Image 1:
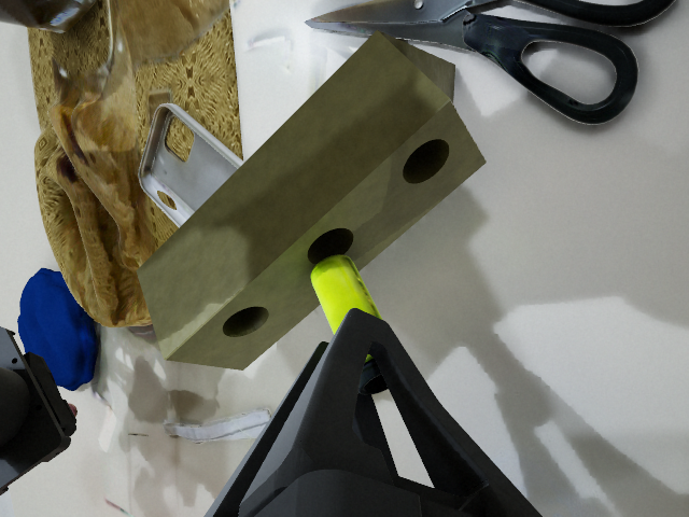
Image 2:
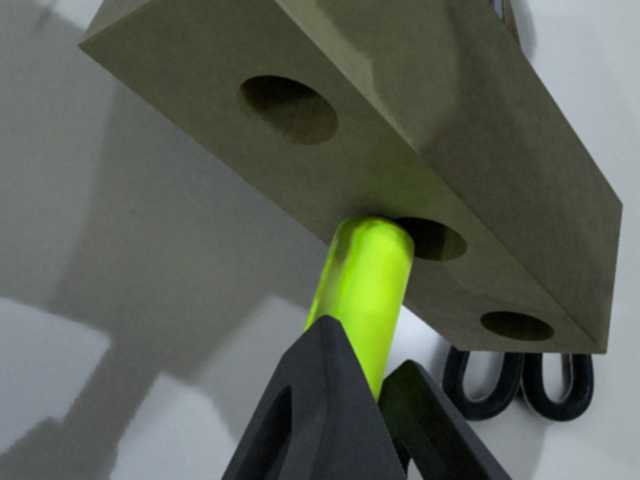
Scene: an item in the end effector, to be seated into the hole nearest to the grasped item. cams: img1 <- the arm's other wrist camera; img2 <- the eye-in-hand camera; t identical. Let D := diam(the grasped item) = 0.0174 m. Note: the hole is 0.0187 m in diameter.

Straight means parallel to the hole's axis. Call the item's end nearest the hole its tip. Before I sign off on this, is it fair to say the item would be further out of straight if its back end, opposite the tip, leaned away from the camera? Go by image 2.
No

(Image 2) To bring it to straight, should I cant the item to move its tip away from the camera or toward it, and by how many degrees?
Tip toward the camera, 5.6°

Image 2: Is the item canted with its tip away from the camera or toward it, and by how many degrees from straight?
Tip away from the camera, 5.6°

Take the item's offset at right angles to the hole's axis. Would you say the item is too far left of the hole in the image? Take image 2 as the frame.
Yes

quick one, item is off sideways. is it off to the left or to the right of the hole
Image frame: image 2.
to the left

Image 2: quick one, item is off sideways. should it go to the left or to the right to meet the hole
to the right
